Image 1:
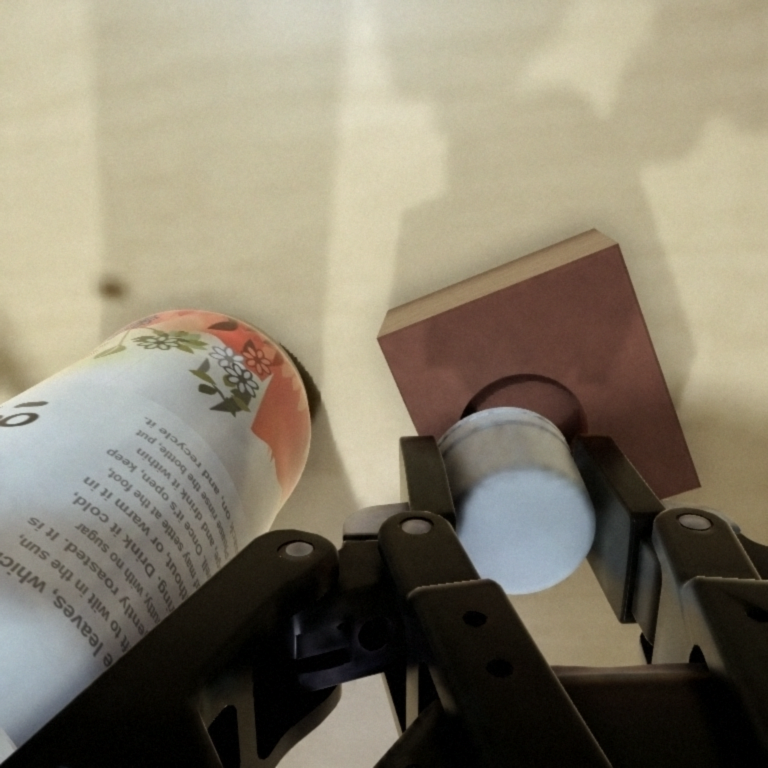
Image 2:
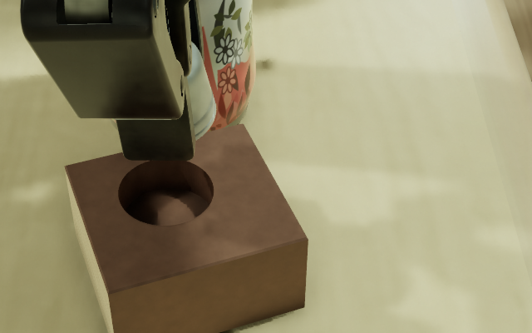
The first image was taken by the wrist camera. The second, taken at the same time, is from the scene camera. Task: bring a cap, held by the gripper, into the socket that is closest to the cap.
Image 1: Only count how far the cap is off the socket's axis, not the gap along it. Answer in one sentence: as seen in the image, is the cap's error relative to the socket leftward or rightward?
Its error is leftward.
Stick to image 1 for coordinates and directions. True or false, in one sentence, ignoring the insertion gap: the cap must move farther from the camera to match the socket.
True, it must move farther from the camera.
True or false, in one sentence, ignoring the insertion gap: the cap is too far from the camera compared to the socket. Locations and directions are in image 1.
False, it is not too far from the camera.
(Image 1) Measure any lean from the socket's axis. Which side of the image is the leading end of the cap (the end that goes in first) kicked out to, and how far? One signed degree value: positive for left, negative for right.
5°
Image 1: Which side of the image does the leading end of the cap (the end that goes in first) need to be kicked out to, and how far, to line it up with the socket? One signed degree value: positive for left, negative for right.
-5°
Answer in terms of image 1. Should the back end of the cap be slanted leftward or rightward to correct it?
It should be slanted leftward.
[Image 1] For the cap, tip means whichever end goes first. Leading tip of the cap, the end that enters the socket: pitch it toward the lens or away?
Away
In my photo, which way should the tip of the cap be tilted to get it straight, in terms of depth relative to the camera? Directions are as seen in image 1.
Away from the camera
